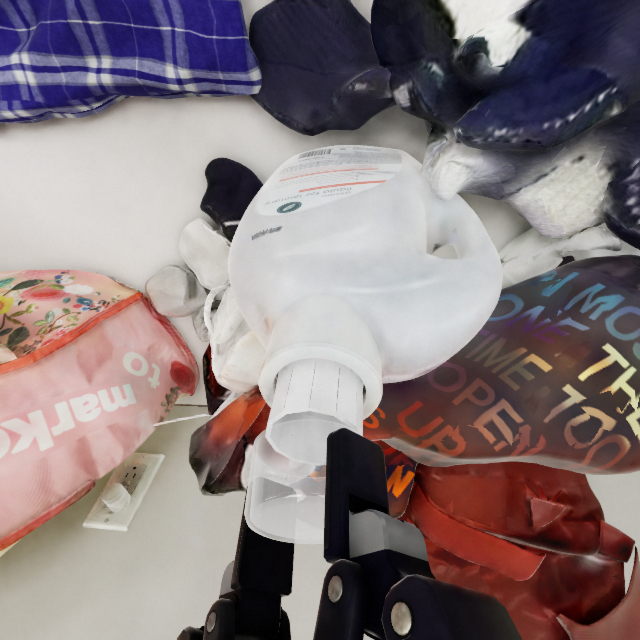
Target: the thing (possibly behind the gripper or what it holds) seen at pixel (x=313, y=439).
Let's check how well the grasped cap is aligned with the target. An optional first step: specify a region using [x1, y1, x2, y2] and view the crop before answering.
[190, 380, 400, 590]
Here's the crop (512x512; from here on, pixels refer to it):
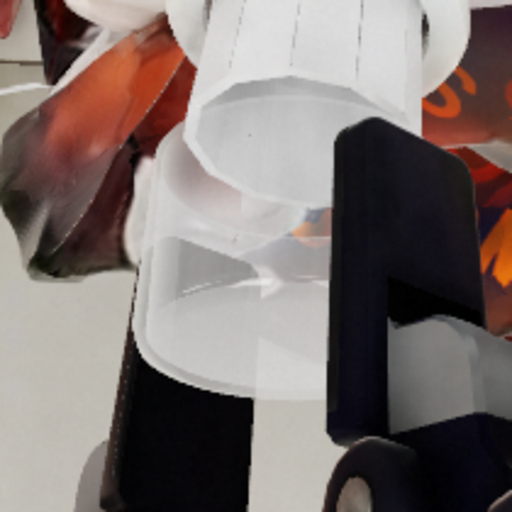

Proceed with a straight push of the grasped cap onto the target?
Not yet. Swing the grasped cap's back end 5 degrees left and 3 degrees towards the camera, pivoting on its leading end. Then slide it straight on.
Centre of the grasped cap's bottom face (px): (296, 174)
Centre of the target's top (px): (300, 144)
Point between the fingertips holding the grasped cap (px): (289, 190)
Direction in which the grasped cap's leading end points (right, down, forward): [0.02, -0.66, 0.75]
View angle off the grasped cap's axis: 62 degrees
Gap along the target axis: 5.2 mm
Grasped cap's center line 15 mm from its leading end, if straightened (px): (284, 265)
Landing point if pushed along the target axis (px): (300, 146)
